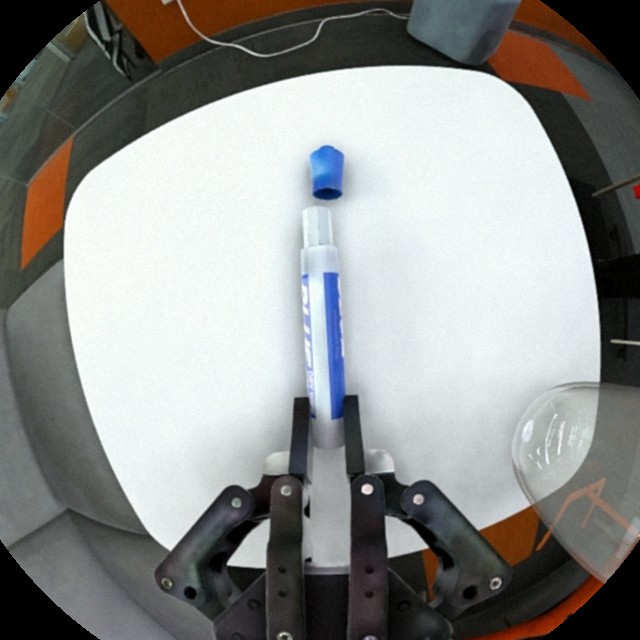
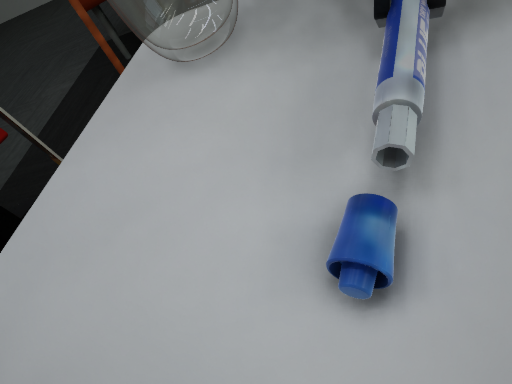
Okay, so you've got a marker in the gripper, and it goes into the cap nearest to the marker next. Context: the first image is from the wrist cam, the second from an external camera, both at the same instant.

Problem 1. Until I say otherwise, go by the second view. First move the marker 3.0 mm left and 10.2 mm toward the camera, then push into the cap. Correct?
No. That move goes the wrong way. Swing the marker's rear end 3.0° right, pivoting on its leading end. Shift the marker 3.0 mm left and 10.2 mm away from the camera. Then push it straight in.
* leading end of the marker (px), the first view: (316, 211)
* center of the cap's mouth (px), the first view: (327, 194)
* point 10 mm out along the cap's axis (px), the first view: (327, 211)
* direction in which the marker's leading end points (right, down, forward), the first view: [-0.05, -1.00, -0.03]
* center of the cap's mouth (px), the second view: (371, 208)
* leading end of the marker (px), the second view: (391, 157)
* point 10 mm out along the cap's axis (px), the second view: (376, 183)
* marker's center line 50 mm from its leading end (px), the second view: (402, 64)
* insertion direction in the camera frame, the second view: [-0.34, 0.80, -0.50]
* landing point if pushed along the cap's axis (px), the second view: (385, 191)
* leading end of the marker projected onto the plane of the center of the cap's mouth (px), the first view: (316, 186)
